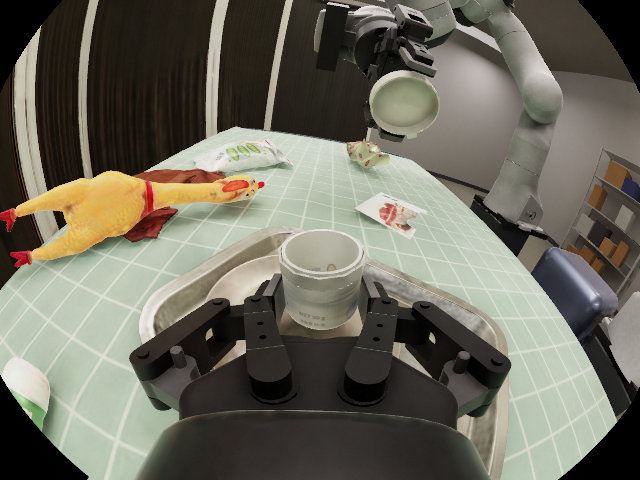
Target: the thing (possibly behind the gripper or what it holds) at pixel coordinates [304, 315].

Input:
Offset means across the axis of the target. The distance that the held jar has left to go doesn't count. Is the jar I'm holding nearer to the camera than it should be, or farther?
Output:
It's farther than it should be.
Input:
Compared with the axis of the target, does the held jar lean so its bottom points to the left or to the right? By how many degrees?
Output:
right, 10°
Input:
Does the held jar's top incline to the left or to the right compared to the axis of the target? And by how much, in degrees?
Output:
left, 10°
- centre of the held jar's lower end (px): (321, 305)
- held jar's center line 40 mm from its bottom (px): (322, 257)
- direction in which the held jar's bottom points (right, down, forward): [0.00, 0.86, 0.52]
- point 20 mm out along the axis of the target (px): (308, 295)
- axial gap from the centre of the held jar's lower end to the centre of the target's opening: 5.5 mm
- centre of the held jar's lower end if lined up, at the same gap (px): (305, 310)
